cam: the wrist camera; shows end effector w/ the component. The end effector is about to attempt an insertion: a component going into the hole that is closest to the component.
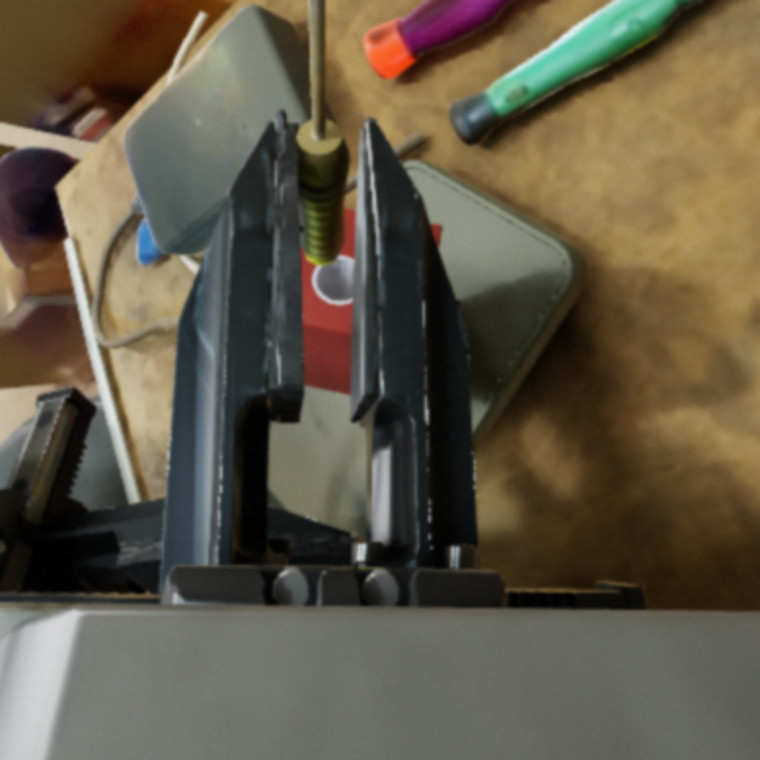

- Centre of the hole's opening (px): [339, 279]
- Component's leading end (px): [322, 250]
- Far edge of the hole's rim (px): [340, 258]
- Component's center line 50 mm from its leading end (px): [318, 98]
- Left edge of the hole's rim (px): [315, 278]
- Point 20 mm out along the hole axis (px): [342, 238]
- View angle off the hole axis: 28 degrees
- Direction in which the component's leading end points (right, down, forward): [0.04, 0.46, 0.89]
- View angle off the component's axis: 30 degrees
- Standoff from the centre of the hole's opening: 16.4 mm
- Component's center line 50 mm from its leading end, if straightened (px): [324, 96]
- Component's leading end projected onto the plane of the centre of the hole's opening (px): [322, 283]
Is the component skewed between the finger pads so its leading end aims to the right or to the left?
Right
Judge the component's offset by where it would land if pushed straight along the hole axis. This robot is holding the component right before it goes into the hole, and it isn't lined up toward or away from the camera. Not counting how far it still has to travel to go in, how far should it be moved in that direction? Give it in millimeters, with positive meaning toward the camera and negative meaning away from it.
-1.1 mm
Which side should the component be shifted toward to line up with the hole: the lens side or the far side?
the far side
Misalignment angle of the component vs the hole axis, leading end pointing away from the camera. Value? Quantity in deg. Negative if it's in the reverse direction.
0
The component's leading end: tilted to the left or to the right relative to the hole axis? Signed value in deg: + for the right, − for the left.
1
